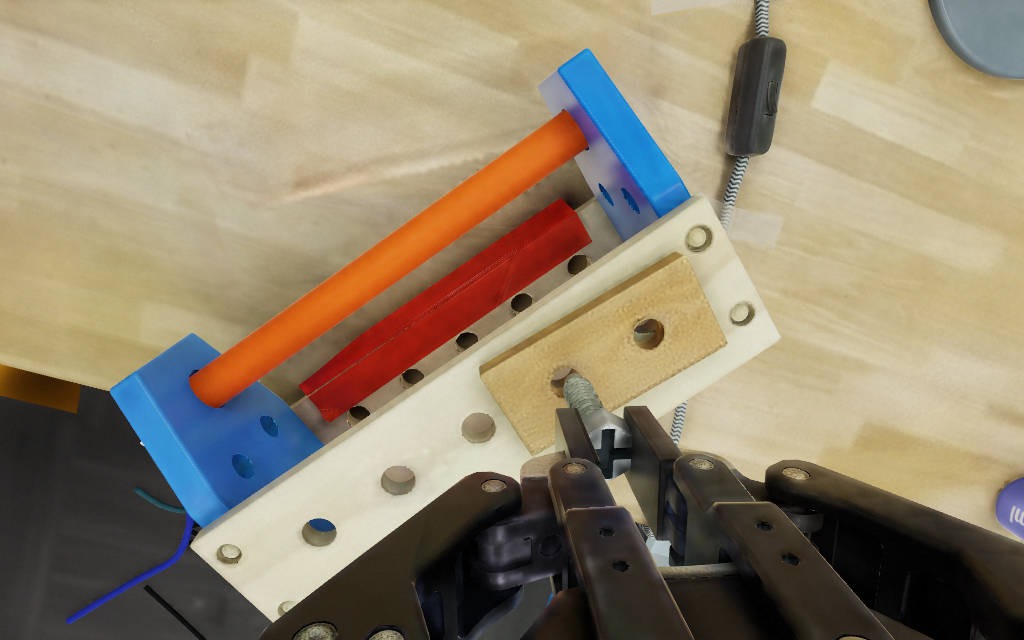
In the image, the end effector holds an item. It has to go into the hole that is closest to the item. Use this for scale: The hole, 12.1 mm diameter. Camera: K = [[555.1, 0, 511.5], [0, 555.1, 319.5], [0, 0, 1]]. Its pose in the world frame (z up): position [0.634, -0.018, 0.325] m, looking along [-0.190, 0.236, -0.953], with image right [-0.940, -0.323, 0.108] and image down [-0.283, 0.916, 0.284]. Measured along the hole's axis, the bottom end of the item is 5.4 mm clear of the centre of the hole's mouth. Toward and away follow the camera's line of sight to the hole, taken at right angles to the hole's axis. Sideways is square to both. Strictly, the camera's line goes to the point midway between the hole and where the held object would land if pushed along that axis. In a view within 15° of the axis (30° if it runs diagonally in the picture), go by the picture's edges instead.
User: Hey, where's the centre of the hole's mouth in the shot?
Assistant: (566, 383)

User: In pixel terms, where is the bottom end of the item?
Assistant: (573, 381)

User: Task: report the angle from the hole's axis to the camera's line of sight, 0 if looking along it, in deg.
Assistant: 26

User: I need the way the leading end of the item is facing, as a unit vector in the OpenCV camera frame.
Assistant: [-0.08, -0.30, 0.95]

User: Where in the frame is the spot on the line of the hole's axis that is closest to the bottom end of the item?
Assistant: (569, 388)

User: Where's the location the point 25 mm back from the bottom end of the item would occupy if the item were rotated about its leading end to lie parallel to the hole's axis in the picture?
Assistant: (589, 410)

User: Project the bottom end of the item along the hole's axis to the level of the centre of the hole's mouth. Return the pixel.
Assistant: (570, 375)

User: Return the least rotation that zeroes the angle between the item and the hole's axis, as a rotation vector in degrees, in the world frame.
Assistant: [2, -1, 0]

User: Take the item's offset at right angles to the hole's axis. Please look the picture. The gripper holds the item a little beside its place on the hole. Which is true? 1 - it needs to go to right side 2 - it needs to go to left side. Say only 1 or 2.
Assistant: 2

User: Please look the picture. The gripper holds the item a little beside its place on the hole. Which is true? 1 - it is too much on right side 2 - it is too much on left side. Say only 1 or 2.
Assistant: 1

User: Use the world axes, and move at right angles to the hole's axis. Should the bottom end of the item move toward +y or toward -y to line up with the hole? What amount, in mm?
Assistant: 3.3 mm +y

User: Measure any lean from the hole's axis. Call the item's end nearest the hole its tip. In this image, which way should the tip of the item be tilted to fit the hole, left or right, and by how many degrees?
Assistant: Left, 2 degrees

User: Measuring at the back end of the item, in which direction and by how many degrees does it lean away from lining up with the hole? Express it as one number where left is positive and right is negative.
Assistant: +2°

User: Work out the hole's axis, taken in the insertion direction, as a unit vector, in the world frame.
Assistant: [0.00, 0.00, -1.00]

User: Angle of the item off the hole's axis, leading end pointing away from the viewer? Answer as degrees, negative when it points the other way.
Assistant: 0

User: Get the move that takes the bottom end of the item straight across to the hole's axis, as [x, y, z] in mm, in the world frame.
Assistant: [0.5, 3.3, 0.0]

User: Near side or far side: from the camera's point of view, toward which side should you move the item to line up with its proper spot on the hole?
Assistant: Far side

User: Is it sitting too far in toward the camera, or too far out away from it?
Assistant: Too far in toward the camera

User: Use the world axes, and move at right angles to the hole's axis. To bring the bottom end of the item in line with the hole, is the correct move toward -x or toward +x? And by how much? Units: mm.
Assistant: 0.5 mm +x
